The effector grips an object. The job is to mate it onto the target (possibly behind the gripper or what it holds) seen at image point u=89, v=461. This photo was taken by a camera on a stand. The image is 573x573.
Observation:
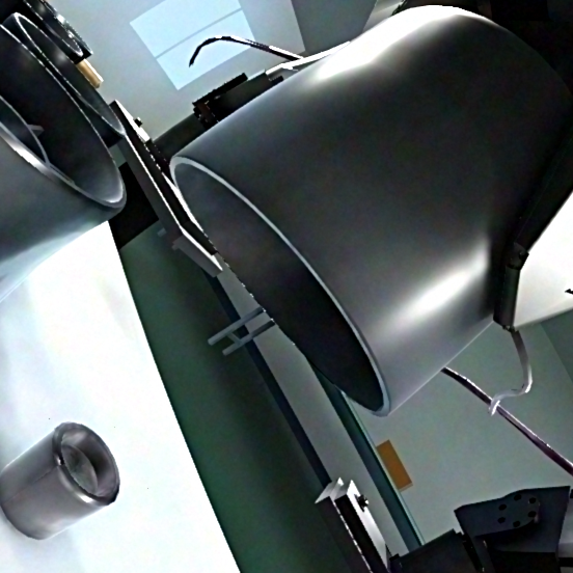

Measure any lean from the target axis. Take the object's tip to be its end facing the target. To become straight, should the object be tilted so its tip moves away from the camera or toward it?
It should be tilted so its tip moves away from the camera.

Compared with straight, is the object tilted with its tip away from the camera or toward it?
It's tilted with its tip toward the camera.

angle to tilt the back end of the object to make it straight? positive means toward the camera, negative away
+12°

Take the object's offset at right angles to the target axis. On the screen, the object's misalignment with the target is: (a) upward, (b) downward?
(a) upward

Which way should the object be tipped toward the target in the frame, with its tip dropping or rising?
rising

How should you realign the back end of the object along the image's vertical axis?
Tilt it down

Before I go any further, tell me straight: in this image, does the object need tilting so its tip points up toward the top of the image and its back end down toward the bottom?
Yes
